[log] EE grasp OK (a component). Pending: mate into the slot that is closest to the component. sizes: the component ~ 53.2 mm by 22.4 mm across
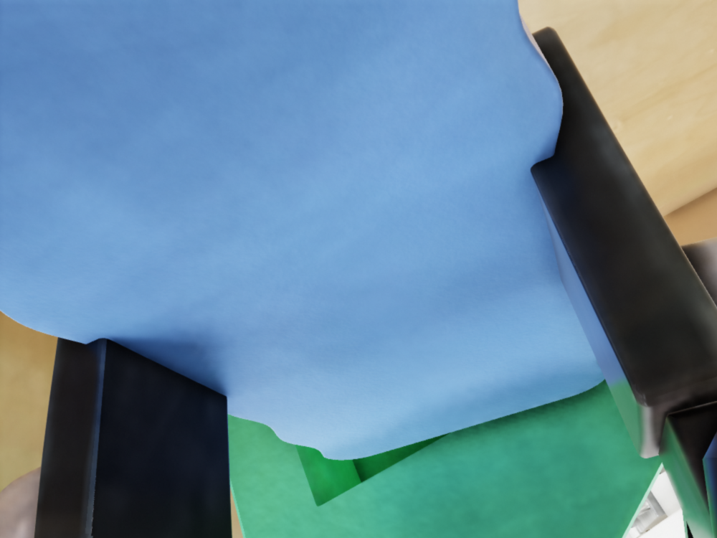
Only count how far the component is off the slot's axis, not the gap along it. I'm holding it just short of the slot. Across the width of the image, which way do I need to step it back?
To the left.
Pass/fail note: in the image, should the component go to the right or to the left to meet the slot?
To the left
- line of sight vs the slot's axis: 23°
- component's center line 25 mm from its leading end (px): x=409, y=322
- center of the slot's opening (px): x=407, y=389
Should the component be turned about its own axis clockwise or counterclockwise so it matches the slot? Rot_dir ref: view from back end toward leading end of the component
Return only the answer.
counterclockwise
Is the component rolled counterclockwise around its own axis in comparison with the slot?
no
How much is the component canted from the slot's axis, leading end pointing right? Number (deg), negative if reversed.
1
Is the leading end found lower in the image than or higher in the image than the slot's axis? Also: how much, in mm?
1.4 mm higher
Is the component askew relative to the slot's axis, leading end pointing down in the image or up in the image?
down
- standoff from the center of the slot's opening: 3.4 mm
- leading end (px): x=453, y=373
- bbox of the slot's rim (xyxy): [281, 276, 559, 508]
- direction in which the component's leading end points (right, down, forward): [0.40, 0.46, 0.79]
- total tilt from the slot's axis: 4°
